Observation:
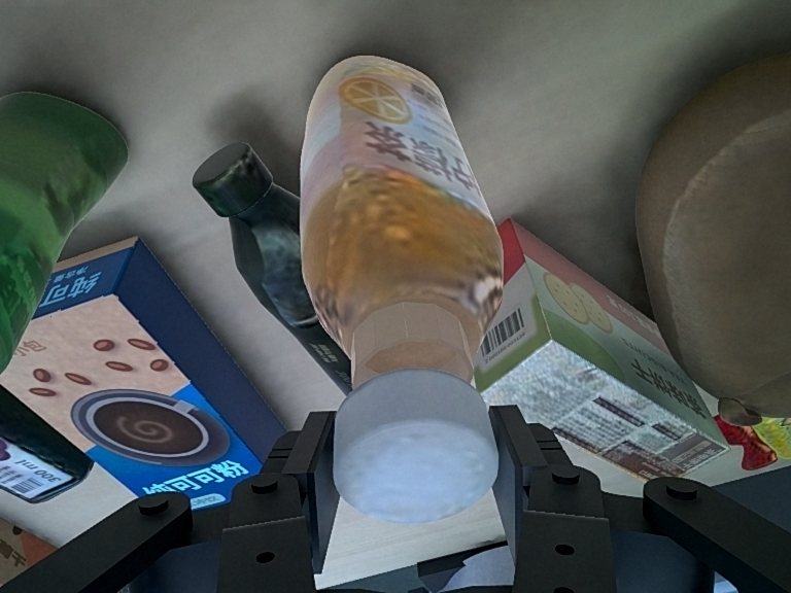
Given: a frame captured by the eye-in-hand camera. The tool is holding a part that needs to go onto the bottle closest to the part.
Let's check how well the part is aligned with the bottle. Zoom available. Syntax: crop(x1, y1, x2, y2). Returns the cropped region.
crop(320, 280, 550, 510)
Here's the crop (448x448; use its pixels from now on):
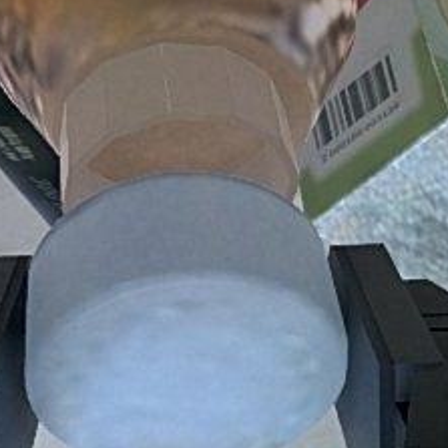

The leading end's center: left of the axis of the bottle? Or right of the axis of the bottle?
left

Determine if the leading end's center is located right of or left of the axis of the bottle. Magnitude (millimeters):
1.8 mm left

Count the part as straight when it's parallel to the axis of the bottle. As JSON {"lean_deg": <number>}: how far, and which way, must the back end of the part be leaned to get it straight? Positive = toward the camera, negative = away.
{"lean_deg": -5}

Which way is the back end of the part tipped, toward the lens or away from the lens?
Toward the lens

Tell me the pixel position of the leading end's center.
[177, 278]

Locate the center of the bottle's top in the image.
[181, 196]

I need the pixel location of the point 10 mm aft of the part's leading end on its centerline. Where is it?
[183, 339]

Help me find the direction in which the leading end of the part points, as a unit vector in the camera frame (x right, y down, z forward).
[-0.06, -0.59, 0.81]

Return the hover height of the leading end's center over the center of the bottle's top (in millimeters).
13.8

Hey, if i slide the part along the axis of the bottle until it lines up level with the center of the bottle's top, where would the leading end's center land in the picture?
[168, 196]
